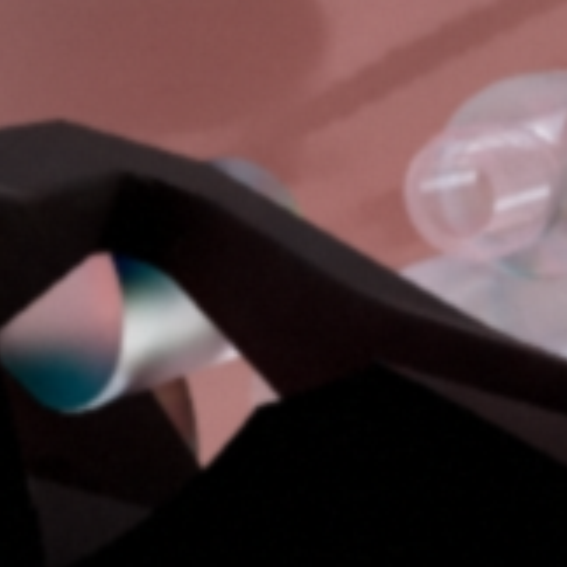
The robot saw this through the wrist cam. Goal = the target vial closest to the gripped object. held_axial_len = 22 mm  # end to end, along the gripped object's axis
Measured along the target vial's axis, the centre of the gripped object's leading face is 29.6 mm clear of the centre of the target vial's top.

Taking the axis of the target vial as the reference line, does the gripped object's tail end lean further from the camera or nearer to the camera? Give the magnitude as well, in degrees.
further, 1°

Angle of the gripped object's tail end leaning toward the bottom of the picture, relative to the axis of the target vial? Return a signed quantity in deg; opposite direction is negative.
0

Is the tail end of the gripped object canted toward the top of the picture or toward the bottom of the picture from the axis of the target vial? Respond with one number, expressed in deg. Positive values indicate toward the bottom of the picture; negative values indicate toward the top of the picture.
0

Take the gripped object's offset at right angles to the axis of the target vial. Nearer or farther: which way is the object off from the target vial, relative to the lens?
Farther

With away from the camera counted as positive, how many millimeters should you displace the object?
-4.8 mm

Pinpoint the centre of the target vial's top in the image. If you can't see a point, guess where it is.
x=456, y=196

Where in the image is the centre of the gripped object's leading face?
x=236, y=252

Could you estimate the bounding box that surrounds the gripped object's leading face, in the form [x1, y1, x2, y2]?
[166, 157, 314, 348]

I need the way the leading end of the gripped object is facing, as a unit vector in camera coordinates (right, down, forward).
[0.72, -0.05, 0.69]

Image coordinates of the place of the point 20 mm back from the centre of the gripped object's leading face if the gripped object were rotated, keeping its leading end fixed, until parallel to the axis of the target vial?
x=65, y=294

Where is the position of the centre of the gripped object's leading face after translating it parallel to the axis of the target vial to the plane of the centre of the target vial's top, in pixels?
x=416, y=208
